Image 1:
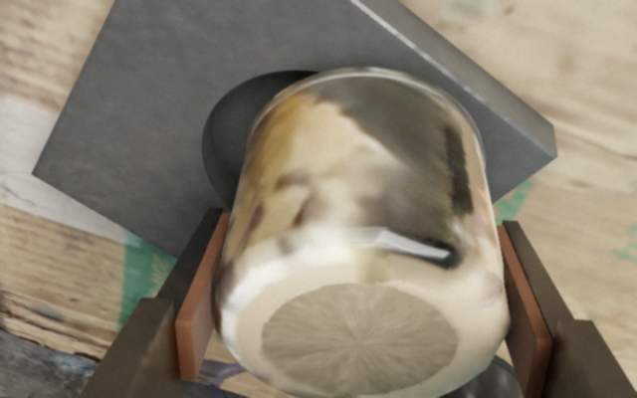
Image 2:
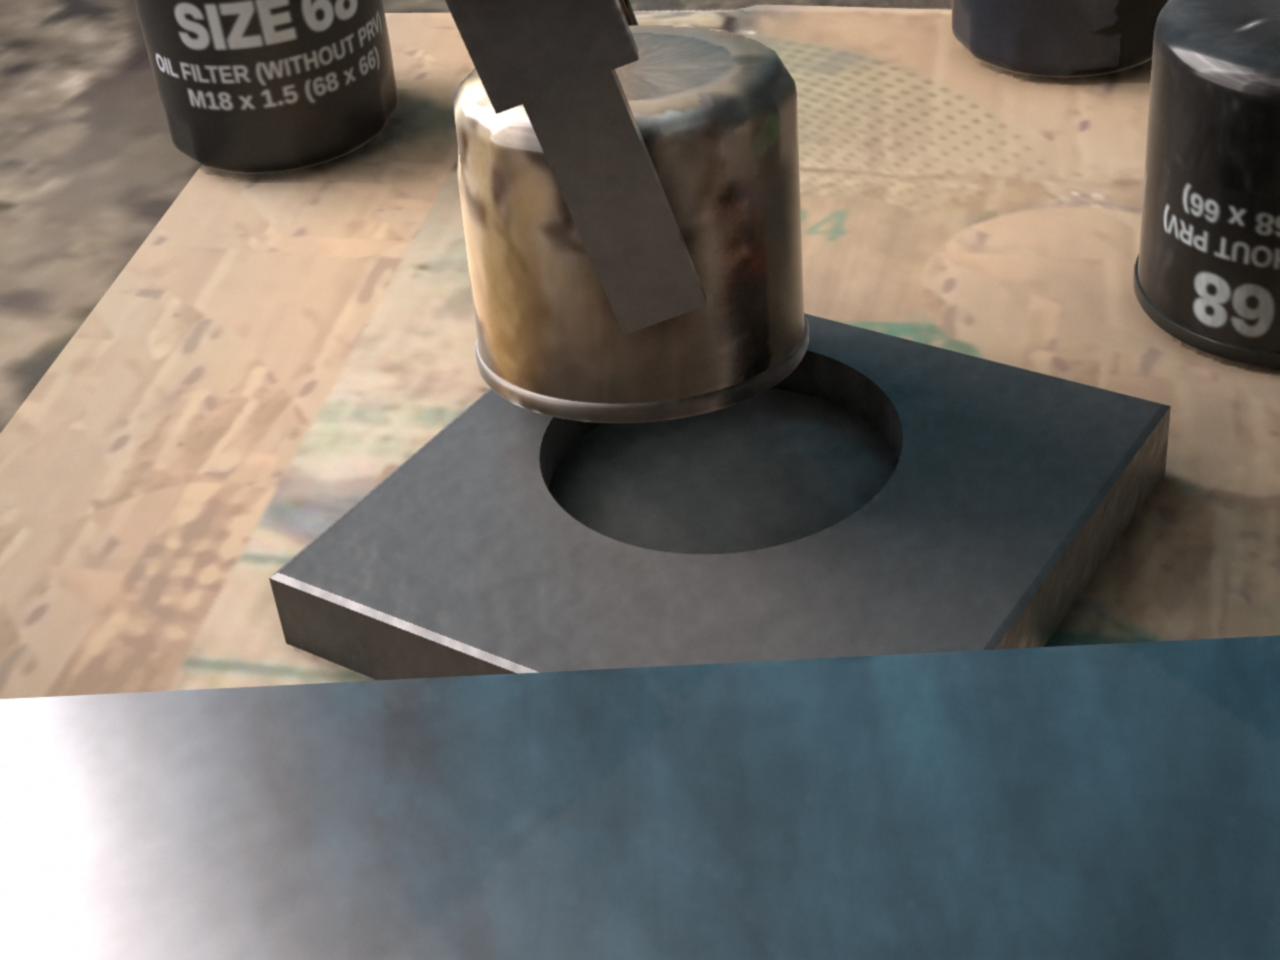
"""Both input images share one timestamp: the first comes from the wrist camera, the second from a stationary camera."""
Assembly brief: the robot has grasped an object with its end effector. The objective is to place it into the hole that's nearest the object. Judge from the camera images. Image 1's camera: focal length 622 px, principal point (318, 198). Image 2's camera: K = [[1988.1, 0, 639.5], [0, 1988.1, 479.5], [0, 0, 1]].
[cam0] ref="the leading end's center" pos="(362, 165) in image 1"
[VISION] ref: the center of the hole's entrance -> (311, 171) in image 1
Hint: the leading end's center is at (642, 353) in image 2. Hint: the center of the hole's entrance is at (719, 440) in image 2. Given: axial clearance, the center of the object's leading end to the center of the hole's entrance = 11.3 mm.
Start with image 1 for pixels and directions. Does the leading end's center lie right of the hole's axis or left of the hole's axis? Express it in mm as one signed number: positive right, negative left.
14

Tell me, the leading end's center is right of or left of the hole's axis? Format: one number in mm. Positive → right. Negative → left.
14

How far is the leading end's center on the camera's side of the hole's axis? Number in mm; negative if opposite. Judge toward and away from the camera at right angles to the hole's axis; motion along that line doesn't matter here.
17

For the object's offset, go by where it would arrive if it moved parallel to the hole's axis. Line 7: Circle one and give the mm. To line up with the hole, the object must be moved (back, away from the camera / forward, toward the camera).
Back, away from the camera, 17 mm

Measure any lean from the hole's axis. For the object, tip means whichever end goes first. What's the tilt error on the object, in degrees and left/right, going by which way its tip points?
7.4° left

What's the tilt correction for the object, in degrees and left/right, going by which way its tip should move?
7.4° right
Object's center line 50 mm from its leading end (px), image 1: (359, 306)
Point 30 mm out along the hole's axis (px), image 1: (290, 237)
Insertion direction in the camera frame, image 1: [0.19, -0.66, 0.73]
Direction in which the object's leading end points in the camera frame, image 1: [0.06, -0.69, 0.73]
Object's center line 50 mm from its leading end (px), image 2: (624, 117)
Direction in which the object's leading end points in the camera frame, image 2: [0.07, 0.87, 0.48]
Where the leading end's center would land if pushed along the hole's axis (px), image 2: (647, 398)
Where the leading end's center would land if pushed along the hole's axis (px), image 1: (367, 142)
